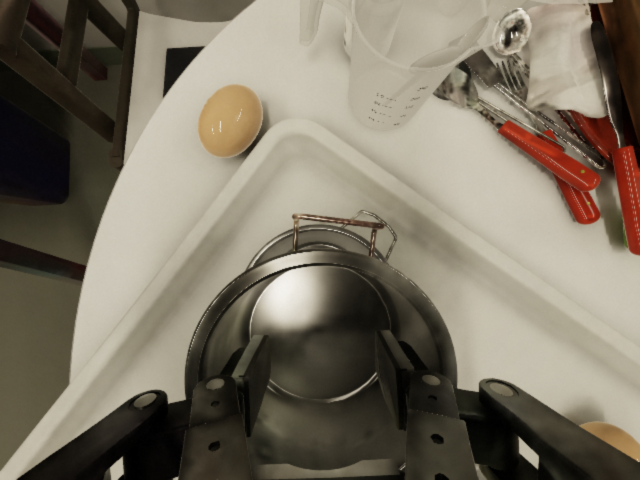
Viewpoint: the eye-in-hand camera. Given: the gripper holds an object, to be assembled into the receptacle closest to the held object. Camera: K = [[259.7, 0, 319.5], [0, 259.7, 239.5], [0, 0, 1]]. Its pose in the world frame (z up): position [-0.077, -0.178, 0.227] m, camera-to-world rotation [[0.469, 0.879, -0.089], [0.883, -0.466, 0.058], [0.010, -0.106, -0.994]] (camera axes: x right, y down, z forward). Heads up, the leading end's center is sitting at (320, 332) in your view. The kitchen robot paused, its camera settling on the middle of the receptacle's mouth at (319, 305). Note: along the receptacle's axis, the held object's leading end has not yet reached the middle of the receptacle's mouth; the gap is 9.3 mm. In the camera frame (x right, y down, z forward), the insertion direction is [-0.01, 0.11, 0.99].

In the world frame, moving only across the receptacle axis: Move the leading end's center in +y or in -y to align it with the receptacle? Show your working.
Move right ≈ -0.5 mm, along [0.47, 0.88, 0.00]
Move down in the image ≈ -12.7 mm, along [0.88, -0.47, 0.00]
y: -0.5 × 0.88 + -12.7 × -0.47 = 5.5 mm
So: +y
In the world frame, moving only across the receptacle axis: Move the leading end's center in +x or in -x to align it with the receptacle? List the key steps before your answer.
Move right ≈ -0.5 mm, along [0.47, 0.88, 0.00]
Move down in the image ≈ -12.7 mm, along [0.88, -0.47, 0.00]
x: -0.5 × 0.47 + -12.7 × 0.88 = -11.4 mm
So: -x
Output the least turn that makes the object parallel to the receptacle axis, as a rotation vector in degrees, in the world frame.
[-5, -10, 0]
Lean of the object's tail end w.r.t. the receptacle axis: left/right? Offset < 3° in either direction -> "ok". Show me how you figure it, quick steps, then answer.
Leading end at (320, 332)
30 mm back along its center line: (321, 363)
If it were straight, that would be at (320, 349)
The difference has a component of 0.4 px right
At about 2.34 px/mm, that's 0.4 / 2.34 = 0.2 mm
Its tail end leans asin(0.2 / 30) = 0° that way
So: ok
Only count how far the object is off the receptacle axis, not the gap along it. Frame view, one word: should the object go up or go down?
up
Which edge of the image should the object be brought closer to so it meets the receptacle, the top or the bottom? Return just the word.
top
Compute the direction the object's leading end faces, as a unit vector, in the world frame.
[-0.17, 0.08, -0.98]
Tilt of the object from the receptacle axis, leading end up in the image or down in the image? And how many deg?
Up, 11°
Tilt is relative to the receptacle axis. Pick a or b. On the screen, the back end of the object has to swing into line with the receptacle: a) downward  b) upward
b
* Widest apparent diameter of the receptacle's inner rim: 157 px
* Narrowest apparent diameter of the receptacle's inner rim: 152 px
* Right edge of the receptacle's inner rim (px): (396, 305)
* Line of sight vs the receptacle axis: 8°
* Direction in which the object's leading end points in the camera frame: [-0.01, -0.08, 1.00]
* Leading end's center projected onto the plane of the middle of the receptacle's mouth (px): (320, 328)
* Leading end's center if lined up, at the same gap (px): (319, 308)
